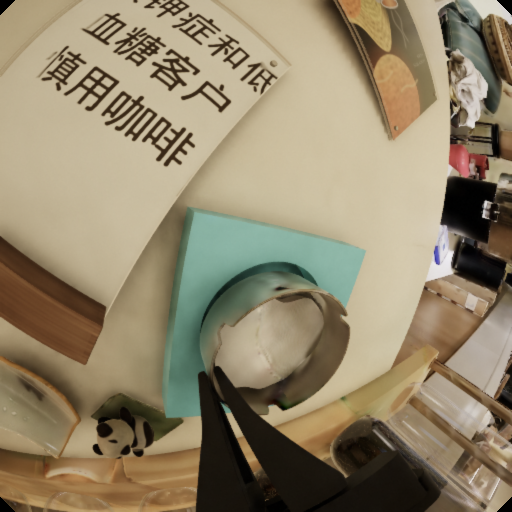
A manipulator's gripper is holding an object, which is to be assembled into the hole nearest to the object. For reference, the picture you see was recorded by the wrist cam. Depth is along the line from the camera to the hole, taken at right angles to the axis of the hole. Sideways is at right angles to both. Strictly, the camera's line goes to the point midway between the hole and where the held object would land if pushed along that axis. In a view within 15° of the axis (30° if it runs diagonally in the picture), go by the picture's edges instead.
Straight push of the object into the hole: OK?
No. Swing the object's rear end 5 degrees away from the viewer, pivoting on its leading end. Move the object 3.8 mm to the right. Then guide it straight in.
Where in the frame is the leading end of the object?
(265, 333)
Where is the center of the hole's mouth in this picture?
(266, 325)
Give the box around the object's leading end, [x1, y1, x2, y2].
[199, 270, 320, 383]
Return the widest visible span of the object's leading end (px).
130
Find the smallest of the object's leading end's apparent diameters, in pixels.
102
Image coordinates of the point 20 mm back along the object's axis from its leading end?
(280, 351)
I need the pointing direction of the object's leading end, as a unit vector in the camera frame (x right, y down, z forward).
[-0.36, -0.23, 0.90]
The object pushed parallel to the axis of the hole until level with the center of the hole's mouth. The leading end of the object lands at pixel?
(262, 329)
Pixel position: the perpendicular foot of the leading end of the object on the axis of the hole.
(270, 329)
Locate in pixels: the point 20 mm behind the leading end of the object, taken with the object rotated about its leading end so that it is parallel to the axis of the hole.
(281, 353)
